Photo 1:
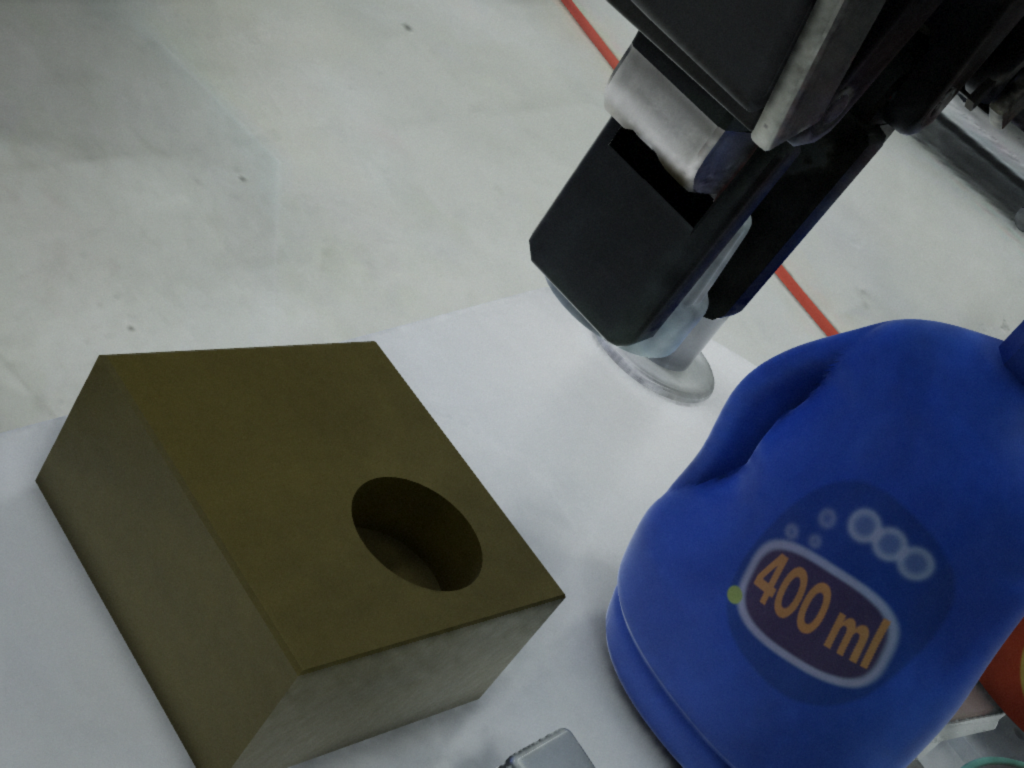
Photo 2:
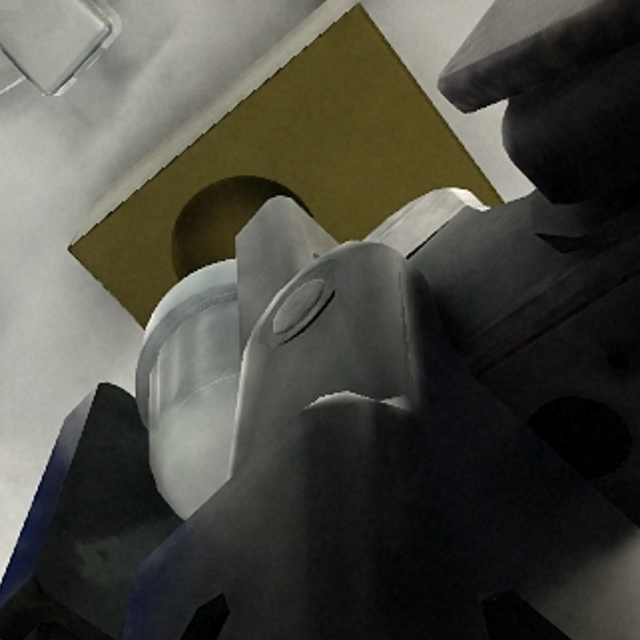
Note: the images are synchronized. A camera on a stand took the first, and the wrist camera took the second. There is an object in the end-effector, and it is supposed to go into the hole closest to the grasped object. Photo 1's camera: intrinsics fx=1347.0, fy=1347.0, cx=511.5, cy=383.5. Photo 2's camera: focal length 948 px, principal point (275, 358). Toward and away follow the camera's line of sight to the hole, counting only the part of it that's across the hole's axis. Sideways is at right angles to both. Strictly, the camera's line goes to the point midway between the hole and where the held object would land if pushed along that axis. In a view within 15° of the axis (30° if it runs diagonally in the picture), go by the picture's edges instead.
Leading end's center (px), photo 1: (609, 302)
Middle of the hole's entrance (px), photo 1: (418, 532)
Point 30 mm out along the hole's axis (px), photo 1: (505, 414)
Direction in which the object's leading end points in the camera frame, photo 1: [-0.51, 0.70, 0.50]
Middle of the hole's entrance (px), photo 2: (245, 249)
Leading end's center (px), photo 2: (249, 358)
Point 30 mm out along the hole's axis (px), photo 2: (248, 312)
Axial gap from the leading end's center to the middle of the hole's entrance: 60.0 mm
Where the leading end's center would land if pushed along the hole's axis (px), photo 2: (243, 216)
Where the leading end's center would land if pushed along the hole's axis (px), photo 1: (418, 556)
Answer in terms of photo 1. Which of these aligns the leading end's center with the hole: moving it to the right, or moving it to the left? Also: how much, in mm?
2.6 mm left
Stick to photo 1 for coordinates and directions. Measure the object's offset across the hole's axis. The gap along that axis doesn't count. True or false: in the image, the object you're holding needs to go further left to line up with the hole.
True
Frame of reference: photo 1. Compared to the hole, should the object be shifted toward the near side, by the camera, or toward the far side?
Toward the far side, 5.4 mm.
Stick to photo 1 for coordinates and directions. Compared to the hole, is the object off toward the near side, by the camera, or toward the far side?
Toward the near side, 5.4 mm.
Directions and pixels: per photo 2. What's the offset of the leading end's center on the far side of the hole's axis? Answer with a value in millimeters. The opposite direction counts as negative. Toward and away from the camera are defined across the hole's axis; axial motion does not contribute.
-6.0
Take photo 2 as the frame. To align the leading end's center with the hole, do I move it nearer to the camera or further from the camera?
Further
